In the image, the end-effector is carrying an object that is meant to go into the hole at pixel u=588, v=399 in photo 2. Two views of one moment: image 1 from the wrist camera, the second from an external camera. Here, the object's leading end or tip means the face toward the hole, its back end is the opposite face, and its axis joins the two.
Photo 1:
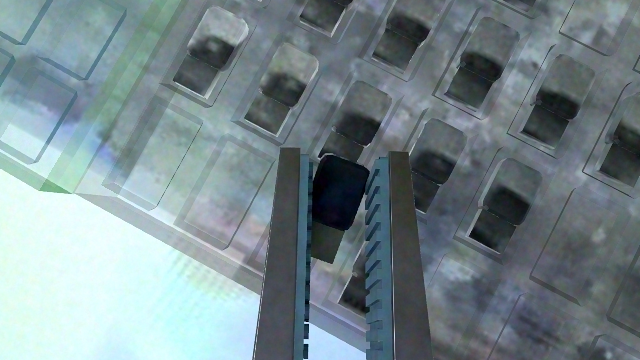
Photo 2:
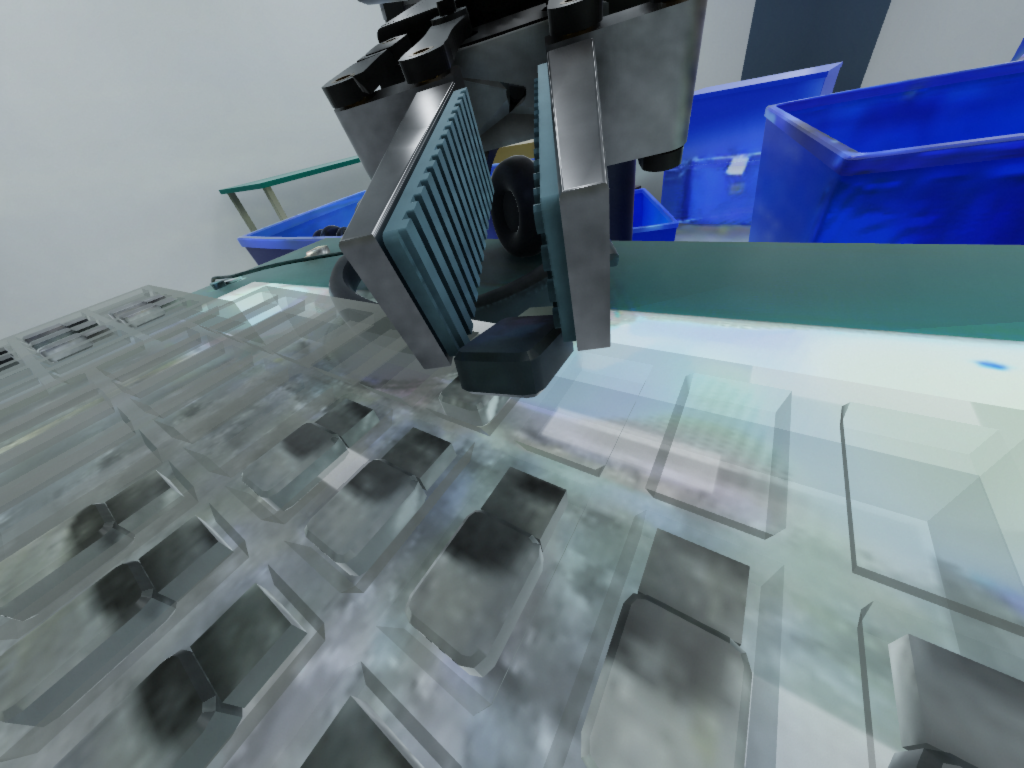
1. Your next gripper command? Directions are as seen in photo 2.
Tilt the object's back end 13° to the near side, pivoting on its leading end. Twist it 8° clockwise, as seen from its back end. Move the object 10 mm right and 8 mm to the far side. Then slide it straight in.
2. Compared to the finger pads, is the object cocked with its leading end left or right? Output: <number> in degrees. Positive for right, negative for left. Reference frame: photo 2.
-1
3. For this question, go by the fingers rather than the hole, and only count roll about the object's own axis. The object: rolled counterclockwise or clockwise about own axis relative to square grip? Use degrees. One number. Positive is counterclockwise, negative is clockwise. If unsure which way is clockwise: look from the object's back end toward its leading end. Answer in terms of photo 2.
-18
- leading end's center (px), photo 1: (329, 205)
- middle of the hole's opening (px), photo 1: (298, 231)
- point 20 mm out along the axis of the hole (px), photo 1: (293, 232)
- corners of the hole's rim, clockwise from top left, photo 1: (296, 169), (350, 198), (299, 293), (246, 264)
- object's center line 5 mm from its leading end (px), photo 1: (330, 209)
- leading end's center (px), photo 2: (533, 359)
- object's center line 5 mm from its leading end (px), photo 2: (528, 333)
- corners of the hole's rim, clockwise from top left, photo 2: (578, 351), (653, 365), (602, 472), (513, 439)
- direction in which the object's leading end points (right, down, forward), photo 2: [0.18, 0.88, 0.43]
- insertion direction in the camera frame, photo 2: [0.17, 0.76, 0.62]
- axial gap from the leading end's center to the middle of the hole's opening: 18 mm
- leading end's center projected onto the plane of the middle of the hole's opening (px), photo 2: (544, 427)
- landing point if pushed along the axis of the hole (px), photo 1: (329, 207)
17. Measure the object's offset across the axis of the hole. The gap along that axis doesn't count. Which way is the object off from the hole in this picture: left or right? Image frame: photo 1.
right
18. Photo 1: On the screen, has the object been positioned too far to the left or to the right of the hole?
It has been positioned too far to the right.
